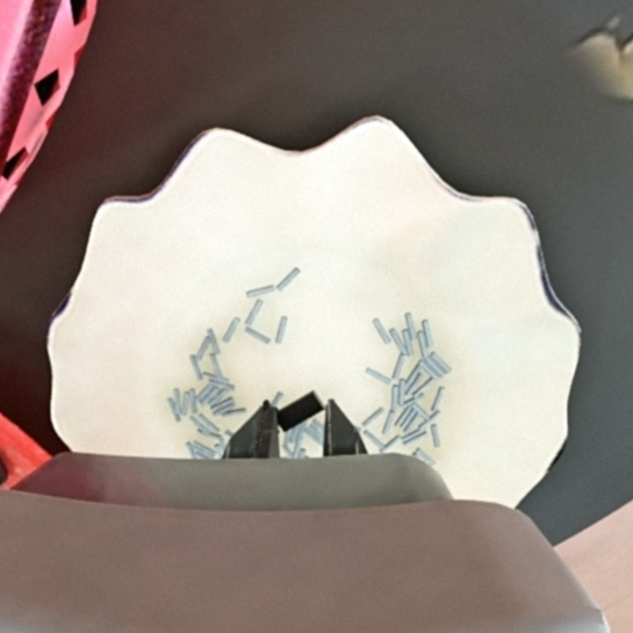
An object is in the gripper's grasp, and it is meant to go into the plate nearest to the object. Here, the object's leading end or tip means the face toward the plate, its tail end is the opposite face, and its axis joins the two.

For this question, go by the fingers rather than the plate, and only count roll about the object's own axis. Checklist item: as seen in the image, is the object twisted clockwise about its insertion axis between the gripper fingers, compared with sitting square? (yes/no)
No
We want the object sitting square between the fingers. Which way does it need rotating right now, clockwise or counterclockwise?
It needs rotating clockwise, by 29°.
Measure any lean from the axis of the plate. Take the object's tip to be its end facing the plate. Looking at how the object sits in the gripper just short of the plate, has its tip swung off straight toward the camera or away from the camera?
Its tip has swung 7° away from the camera.
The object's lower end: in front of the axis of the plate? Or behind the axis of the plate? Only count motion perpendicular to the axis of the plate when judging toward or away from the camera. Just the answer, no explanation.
In front
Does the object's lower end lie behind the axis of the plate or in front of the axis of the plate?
In front
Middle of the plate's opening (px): (307, 419)
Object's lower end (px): (299, 409)
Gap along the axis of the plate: 0.0130 m
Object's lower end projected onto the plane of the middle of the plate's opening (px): (302, 391)
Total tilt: 7°
